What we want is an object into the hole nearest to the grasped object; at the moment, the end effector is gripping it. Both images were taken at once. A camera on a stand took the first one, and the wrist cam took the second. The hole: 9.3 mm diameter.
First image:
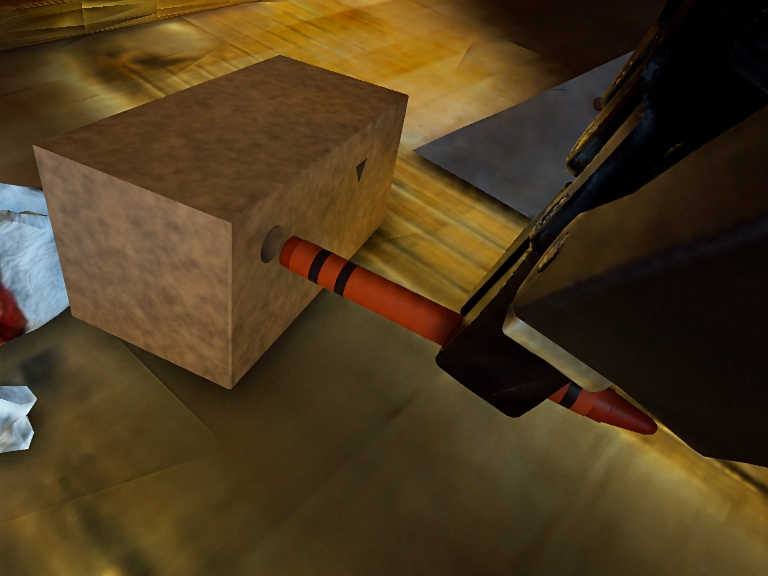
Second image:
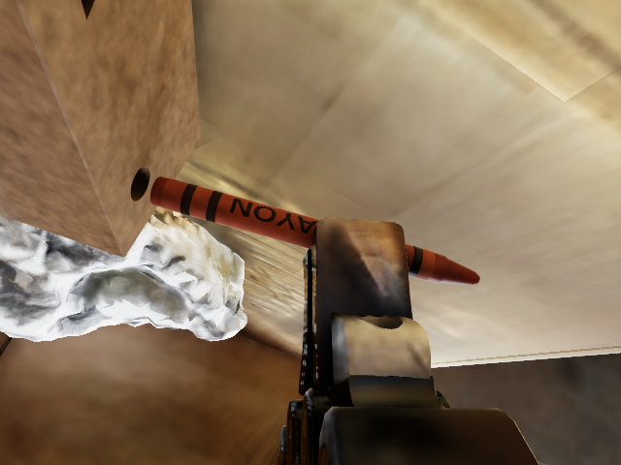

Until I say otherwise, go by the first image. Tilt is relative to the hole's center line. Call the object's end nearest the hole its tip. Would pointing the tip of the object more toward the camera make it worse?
Yes

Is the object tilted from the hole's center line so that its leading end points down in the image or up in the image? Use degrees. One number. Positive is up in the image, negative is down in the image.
4
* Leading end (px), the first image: [287, 250]
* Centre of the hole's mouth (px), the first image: [272, 244]
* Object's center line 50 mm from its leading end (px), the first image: [489, 349]
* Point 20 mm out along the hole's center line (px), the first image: [350, 275]
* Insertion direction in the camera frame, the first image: [-0.91, -0.36, 0.21]
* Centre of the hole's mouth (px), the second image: [140, 183]
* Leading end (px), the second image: [155, 190]
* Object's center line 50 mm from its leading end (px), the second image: [345, 242]
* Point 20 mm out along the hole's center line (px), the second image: [215, 209]
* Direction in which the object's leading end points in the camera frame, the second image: [-0.96, -0.27, -0.04]
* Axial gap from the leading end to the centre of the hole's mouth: 4 mm
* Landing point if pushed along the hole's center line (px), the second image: [140, 184]
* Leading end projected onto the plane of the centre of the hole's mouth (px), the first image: [271, 243]
